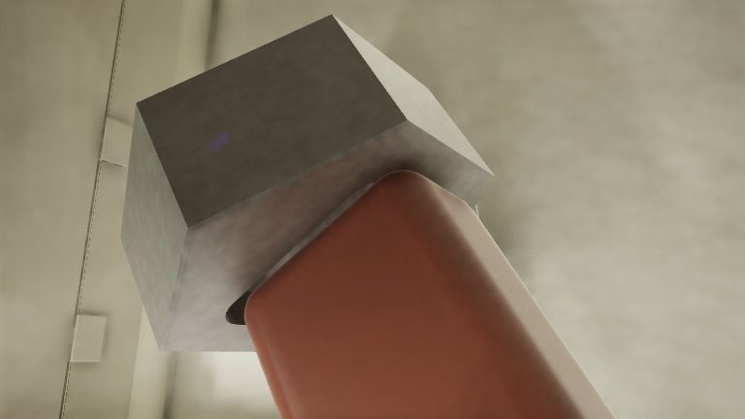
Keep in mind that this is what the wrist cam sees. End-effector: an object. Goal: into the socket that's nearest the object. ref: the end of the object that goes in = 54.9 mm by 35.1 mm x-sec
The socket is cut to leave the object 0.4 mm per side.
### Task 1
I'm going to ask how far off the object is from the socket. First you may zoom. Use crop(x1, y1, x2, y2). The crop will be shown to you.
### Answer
crop(180, 19, 580, 419)
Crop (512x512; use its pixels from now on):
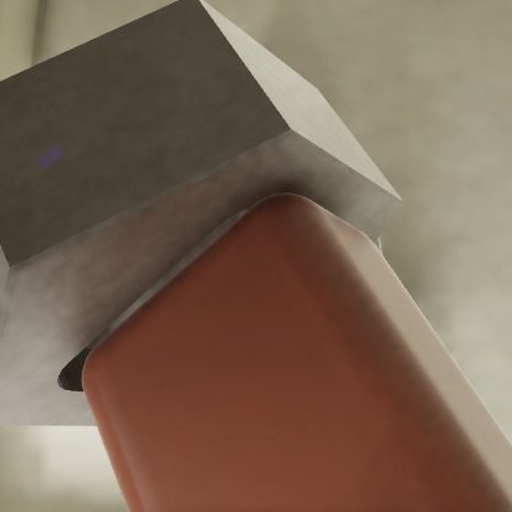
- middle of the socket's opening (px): (199, 310)
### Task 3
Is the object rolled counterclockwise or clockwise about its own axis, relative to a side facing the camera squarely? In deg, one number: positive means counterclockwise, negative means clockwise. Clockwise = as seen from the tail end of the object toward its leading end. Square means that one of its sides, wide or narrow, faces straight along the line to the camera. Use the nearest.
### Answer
25
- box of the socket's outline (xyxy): [39, 194, 346, 396]
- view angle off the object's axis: 60°
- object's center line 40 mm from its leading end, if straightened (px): (324, 478)
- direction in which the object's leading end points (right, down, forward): [-0.42, -0.73, 0.53]
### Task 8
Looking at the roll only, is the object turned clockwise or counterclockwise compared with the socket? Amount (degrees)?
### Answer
clockwise, 1°
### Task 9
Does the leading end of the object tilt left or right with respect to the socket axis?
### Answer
right
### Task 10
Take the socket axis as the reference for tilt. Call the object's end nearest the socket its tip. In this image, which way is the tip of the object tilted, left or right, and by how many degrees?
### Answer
Right, 2 degrees
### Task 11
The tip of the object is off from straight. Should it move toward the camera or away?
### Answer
toward
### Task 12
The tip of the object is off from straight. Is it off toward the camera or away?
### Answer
away
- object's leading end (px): (216, 288)
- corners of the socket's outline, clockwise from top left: (39, 389), (252, 194), (346, 238), (159, 396)
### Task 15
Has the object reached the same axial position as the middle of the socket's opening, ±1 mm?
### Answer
yes
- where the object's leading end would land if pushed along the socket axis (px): (214, 285)
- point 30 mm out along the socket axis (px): (272, 445)
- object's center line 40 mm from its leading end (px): (316, 479)
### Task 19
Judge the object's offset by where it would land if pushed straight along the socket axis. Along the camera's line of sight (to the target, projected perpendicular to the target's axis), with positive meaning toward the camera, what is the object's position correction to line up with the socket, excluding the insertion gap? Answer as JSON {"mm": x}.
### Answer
{"mm": -6}
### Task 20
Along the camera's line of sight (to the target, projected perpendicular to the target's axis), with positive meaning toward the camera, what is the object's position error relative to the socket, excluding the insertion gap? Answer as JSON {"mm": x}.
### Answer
{"mm": 6}
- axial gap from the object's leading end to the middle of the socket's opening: 1 mm
